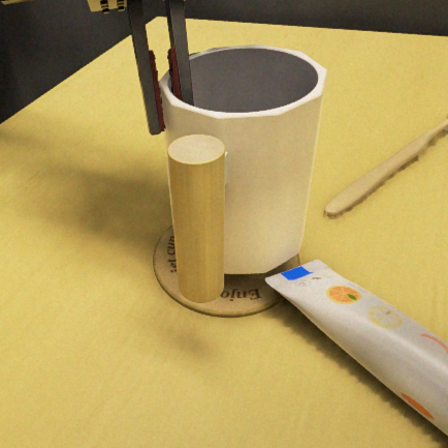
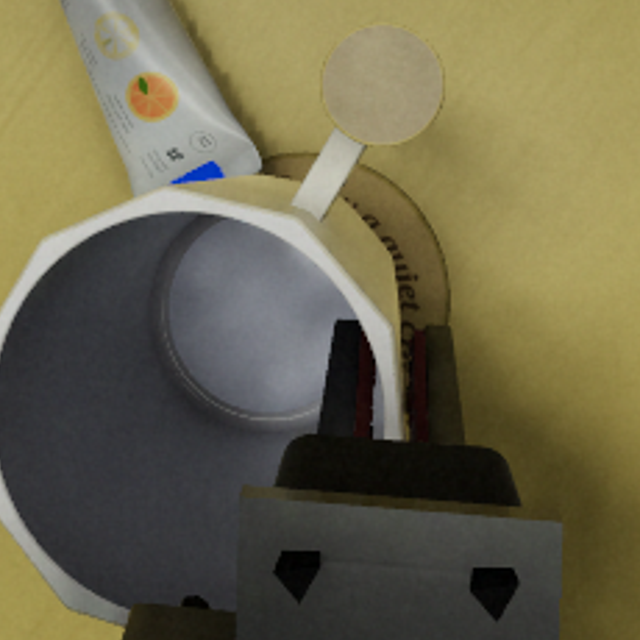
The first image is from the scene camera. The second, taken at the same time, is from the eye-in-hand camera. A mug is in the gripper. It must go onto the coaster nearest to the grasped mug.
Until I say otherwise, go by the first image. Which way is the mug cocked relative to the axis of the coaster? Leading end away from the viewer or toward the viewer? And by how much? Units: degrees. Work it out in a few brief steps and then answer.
If it were straight, the mug would be seen about 48° from end-on
It's seen about 47° from end-on
Its tail end leans 48 - 47 = 1° toward the viewer, so its leading end points away from the viewer
Final answer: 1° away
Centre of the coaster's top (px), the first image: [224, 254]
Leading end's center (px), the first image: [237, 226]
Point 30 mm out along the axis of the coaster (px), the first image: [224, 221]
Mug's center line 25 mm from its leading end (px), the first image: [238, 197]
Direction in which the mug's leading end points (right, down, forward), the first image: [0.12, 0.77, 0.63]
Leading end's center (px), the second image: [269, 307]
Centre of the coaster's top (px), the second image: [304, 295]
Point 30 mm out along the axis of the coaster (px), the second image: [292, 314]
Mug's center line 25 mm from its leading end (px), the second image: [255, 323]
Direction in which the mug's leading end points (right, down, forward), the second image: [0.11, 0.06, 0.99]
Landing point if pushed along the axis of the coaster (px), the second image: [280, 292]
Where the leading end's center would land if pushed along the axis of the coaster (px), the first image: [236, 253]
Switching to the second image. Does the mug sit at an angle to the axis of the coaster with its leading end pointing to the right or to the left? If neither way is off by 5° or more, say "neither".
neither
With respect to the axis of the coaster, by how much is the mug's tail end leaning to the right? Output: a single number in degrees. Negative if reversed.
1
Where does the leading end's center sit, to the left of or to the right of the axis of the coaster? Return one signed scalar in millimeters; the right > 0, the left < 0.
-8.4
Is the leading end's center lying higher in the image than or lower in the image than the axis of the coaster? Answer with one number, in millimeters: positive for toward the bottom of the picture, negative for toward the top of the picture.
-0.9
